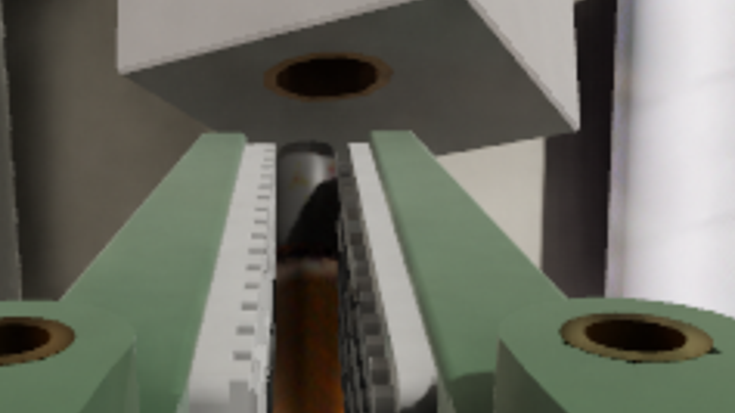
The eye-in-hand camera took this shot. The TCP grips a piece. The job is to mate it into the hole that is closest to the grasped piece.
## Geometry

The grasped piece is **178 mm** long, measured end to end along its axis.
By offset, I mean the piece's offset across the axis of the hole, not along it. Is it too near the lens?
No
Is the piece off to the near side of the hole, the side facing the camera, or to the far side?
far
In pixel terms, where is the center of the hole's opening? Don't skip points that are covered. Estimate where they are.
(327, 78)
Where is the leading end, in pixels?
(305, 150)
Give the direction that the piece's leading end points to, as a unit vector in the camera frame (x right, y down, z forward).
[0.01, -0.98, 0.18]
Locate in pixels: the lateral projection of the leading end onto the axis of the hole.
(328, 135)
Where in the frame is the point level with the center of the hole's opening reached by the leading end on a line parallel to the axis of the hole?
(305, 94)
